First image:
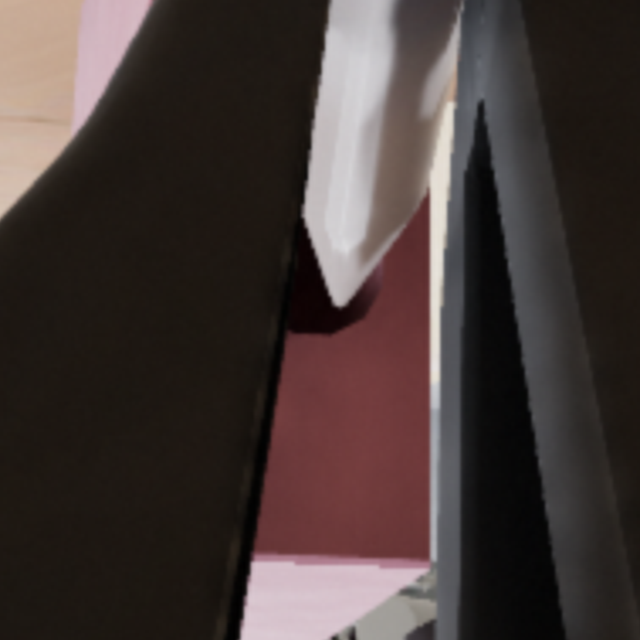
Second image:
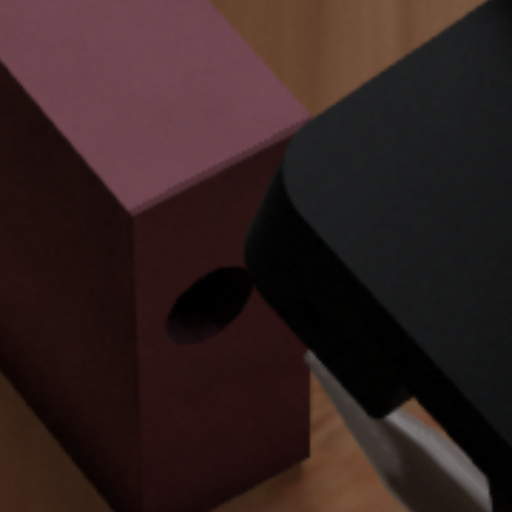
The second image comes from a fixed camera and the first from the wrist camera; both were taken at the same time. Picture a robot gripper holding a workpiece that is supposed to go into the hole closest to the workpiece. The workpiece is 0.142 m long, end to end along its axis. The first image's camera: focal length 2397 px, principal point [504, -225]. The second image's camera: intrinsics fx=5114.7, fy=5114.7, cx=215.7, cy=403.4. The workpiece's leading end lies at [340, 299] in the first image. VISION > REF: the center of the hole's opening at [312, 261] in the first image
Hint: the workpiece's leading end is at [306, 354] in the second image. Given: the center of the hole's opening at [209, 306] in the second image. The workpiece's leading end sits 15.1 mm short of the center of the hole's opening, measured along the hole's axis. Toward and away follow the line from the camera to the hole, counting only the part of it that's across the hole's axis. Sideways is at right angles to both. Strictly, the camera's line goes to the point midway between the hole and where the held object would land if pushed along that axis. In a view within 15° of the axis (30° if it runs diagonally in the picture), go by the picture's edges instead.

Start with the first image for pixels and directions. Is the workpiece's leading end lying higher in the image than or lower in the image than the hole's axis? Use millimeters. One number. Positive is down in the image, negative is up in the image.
7.1
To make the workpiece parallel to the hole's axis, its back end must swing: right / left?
Right
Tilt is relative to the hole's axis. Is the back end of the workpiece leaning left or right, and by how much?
Left, 9°
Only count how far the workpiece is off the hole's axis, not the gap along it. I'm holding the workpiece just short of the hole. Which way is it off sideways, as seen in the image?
Left.
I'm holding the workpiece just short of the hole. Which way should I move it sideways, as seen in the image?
Right.
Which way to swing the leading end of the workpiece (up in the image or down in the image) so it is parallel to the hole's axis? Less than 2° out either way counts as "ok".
Up
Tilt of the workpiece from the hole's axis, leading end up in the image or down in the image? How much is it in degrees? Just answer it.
Down, 10°
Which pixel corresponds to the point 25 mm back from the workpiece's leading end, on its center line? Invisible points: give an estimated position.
[374, 95]
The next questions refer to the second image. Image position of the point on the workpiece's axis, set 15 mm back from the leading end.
[411, 458]
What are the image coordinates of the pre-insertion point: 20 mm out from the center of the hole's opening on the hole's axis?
[321, 438]
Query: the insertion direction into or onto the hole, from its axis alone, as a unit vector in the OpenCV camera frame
[-0.55, -0.66, 0.51]
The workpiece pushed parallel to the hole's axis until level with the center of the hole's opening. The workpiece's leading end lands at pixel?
[221, 254]
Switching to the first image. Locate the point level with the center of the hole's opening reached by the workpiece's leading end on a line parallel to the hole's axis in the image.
[288, 360]
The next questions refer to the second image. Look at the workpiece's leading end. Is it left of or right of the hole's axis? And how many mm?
Right, 4.3 mm
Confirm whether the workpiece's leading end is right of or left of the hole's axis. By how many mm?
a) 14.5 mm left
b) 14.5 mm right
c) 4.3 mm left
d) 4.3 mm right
d
